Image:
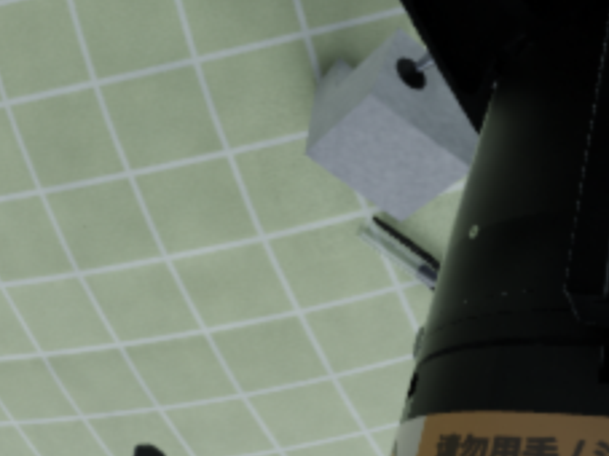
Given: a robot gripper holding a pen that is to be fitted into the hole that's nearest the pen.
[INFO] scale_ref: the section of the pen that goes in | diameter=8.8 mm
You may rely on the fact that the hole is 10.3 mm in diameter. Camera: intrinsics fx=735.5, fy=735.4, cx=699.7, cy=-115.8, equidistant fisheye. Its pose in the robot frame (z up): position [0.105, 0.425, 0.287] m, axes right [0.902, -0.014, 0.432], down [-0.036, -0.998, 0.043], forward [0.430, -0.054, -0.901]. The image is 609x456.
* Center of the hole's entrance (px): (411, 73)
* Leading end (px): (417, 68)
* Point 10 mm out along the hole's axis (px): (430, 56)
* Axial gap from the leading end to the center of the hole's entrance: 4 mm
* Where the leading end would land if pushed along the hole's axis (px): (410, 74)
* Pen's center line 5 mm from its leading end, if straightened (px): (427, 59)

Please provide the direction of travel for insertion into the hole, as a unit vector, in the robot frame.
[-0.62, -0.62, -0.48]

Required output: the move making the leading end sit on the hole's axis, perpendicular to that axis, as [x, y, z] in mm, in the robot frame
[0.1, 0.0, -0.2]

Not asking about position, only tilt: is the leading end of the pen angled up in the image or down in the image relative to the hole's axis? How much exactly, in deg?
Unclear from this view: probably between 13 degrees up and 15 degrees down. I'd look again from closer, or from another side.

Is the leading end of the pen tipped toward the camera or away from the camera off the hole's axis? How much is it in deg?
Can't tell exactly from this view: probably between 19 degrees toward and 9 degrees away. I'd look again from closer, or from another side.

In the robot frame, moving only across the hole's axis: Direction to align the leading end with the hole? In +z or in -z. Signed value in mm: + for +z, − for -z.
0

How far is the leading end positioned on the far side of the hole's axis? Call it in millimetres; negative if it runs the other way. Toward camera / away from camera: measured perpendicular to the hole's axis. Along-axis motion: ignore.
0

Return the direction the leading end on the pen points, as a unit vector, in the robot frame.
[-0.73, -0.56, -0.40]
